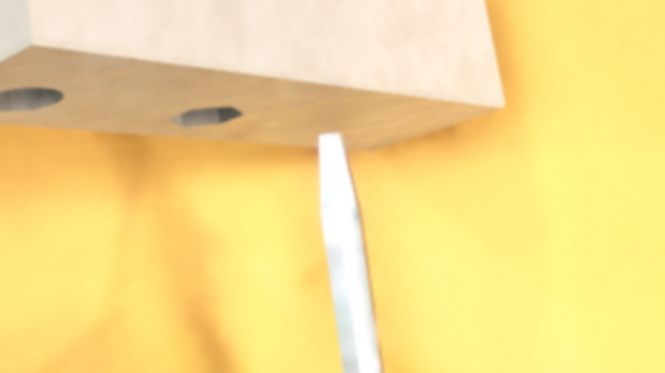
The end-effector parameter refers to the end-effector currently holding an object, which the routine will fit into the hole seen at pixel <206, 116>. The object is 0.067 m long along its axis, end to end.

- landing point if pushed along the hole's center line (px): [321, 79]
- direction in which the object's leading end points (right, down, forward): [-0.14, -0.99, 0.05]
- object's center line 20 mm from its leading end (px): [358, 328]
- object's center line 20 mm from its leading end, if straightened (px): [361, 330]
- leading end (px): [330, 133]
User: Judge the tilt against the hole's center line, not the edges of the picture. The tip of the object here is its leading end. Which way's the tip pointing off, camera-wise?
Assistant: Toward the camera.
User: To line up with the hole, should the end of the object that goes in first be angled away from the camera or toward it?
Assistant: away
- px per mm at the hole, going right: 9.2
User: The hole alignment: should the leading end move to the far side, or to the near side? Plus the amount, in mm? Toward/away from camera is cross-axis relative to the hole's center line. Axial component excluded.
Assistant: far side, 8.6 mm
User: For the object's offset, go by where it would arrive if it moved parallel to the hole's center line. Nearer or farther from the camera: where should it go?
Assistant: farther
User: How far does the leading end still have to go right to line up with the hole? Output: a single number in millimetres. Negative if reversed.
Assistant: -12.6
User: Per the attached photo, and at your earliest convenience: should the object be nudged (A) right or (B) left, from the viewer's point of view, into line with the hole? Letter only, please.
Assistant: B
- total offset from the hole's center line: 15.3 mm
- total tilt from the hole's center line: 12 degrees
